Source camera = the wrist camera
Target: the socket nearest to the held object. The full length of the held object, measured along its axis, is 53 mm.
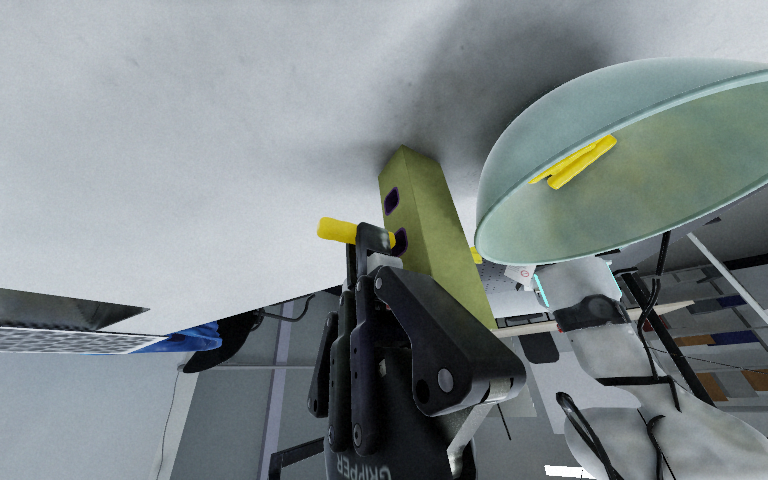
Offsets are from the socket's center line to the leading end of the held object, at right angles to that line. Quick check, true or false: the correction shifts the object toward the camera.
False
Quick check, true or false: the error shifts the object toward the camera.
True
